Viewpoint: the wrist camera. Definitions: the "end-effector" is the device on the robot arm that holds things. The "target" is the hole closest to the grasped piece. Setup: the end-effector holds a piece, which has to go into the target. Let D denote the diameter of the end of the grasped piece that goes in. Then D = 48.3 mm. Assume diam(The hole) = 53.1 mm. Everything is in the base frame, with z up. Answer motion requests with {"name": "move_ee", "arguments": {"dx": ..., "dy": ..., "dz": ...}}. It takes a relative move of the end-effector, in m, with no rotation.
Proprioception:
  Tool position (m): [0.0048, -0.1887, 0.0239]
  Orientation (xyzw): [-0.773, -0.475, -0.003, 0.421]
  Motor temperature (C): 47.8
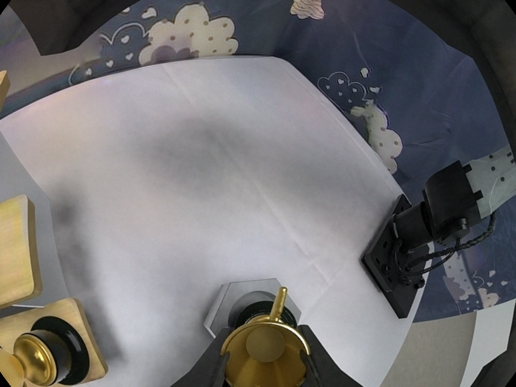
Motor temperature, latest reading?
47.8 C
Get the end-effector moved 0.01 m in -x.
{"name": "move_ee", "arguments": {"dx": -0.0100, "dy": 0.0000, "dz": 0.0000}}
